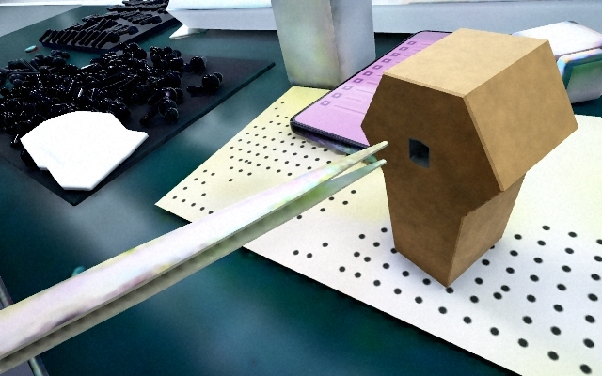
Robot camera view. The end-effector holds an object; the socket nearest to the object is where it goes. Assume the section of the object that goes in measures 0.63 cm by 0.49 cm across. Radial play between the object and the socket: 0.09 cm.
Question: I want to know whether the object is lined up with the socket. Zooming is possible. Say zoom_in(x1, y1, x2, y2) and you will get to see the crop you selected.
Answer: zoom_in(290, 50, 460, 220)
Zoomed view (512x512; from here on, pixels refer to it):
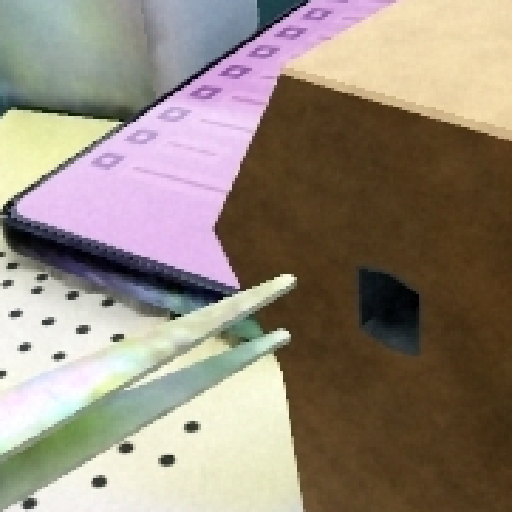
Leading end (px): [288, 307]
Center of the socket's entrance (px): [388, 310]
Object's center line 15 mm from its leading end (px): [154, 373]
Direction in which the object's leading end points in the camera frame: [0.82, -0.39, 0.43]
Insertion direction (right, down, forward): [0.80, -0.51, 0.32]
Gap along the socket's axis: 12.2 mm
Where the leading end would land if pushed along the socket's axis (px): [386, 242]
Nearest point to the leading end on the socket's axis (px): [295, 376]
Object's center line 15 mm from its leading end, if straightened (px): [155, 396]
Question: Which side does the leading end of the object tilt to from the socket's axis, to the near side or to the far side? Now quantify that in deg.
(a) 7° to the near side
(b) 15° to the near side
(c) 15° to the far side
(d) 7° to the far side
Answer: d
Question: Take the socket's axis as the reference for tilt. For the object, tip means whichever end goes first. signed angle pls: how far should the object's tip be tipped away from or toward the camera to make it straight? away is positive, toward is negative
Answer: -7°
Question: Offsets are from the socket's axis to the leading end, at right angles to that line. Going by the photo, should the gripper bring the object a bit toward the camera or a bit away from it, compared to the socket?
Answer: A bit away from the camera, 5.5 mm.
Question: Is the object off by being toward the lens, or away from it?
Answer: Toward the lens, 5.5 mm.
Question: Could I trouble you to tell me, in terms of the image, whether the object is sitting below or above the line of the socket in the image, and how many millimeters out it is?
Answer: Above, 5.2 mm
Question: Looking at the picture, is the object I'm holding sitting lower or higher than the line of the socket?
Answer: higher
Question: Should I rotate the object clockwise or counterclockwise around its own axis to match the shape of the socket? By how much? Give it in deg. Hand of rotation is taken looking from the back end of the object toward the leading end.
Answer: 2° counterclockwise
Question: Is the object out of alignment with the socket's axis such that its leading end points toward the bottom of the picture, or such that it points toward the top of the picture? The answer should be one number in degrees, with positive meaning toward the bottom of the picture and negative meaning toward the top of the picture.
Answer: +6
